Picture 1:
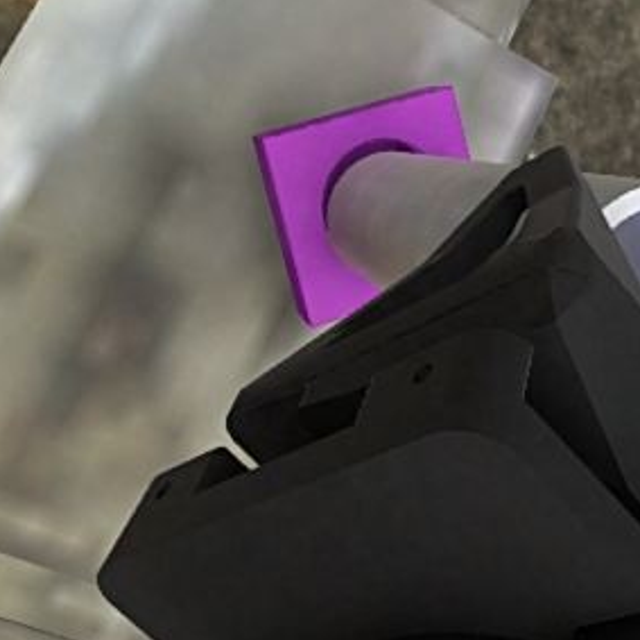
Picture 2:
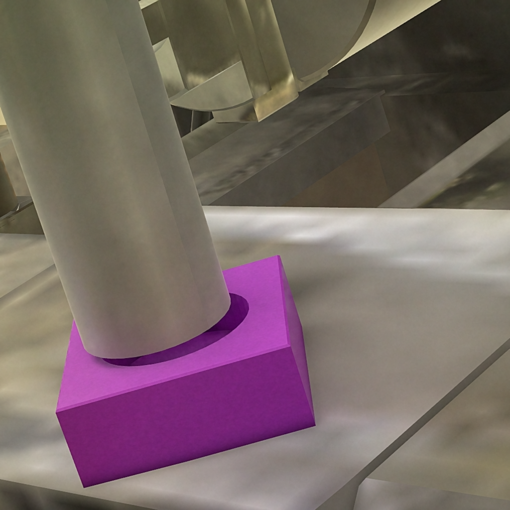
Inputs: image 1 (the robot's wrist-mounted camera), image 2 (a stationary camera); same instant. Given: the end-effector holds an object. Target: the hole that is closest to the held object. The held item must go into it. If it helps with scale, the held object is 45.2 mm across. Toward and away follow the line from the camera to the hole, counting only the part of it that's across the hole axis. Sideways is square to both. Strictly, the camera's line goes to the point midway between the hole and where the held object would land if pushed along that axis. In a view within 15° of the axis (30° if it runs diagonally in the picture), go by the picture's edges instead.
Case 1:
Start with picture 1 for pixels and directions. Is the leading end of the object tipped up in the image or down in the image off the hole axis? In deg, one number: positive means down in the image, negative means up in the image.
1
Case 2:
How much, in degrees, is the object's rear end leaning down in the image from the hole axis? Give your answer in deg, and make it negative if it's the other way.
-1
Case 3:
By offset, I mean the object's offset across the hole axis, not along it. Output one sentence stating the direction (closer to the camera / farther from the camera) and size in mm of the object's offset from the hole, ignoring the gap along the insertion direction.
The object is 2.1 mm farther from the camera.
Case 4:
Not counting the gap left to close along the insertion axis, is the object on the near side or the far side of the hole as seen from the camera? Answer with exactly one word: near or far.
far
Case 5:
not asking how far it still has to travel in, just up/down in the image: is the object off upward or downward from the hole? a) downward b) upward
a
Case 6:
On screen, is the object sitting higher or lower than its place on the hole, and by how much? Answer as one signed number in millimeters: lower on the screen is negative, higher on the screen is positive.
-3.8 mm
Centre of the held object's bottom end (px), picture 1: (389, 216)
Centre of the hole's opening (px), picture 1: (385, 203)
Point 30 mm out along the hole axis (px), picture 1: (412, 212)
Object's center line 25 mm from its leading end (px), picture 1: (412, 224)
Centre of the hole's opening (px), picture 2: (173, 327)
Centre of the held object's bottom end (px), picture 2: (156, 321)
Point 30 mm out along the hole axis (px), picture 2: (142, 236)
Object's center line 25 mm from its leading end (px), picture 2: (131, 244)
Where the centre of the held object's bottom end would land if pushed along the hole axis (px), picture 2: (160, 331)
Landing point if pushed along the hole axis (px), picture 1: (387, 215)
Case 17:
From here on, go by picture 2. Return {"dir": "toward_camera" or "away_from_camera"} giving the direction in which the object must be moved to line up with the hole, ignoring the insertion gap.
{"dir": "toward_camera"}
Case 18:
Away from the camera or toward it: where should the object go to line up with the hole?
Toward it
